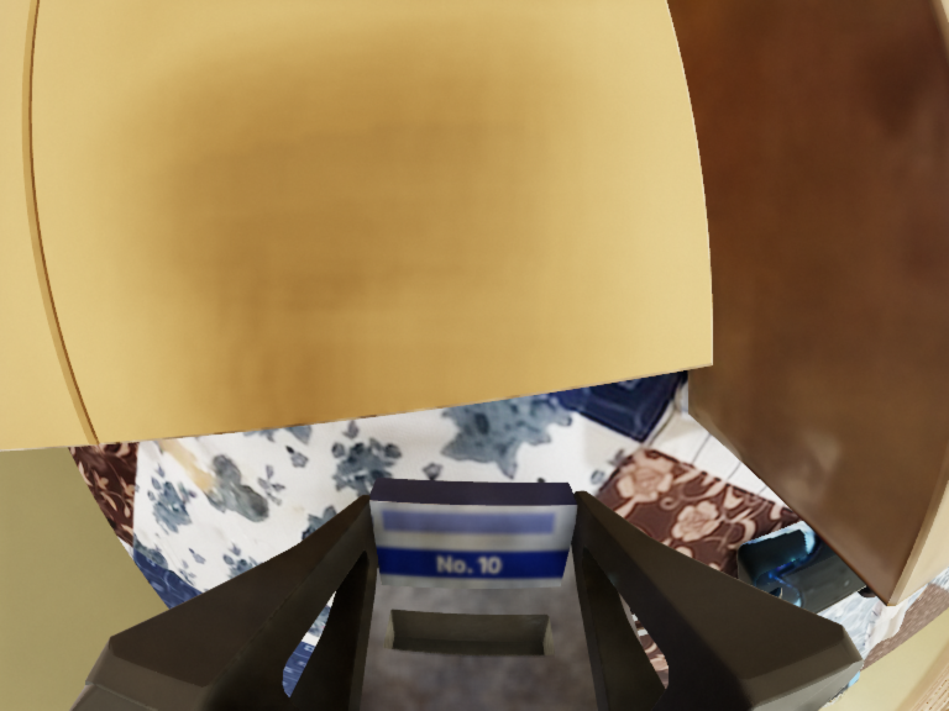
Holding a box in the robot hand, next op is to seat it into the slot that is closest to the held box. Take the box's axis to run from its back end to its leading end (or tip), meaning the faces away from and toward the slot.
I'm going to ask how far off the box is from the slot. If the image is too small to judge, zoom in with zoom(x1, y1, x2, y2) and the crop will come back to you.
zoom(340, 390, 640, 690)
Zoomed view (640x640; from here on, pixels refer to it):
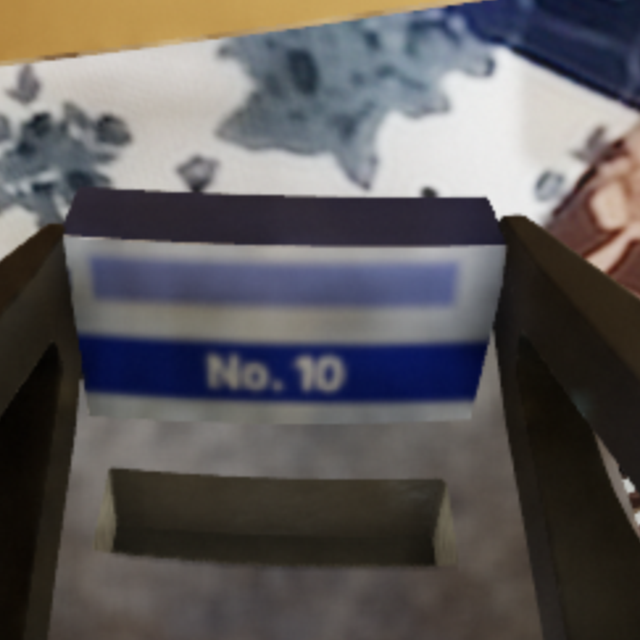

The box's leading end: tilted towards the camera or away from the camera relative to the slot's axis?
Towards

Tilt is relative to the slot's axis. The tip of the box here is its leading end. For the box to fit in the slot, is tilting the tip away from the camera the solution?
Yes

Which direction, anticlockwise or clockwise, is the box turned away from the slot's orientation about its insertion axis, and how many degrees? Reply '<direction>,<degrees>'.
anticlockwise,2

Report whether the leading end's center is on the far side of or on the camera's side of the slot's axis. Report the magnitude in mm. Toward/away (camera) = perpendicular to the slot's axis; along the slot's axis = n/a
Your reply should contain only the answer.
Camera's side, 3.6 mm

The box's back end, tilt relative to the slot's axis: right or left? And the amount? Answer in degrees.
Left, 1 degree
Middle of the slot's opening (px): [276, 520]
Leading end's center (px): [280, 394]
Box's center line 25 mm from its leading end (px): [285, 236]
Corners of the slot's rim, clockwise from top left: [108, 467], [445, 478], [459, 564], [91, 553]
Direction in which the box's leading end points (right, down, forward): [-0.03, 0.98, 0.21]
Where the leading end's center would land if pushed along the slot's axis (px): [272, 538]
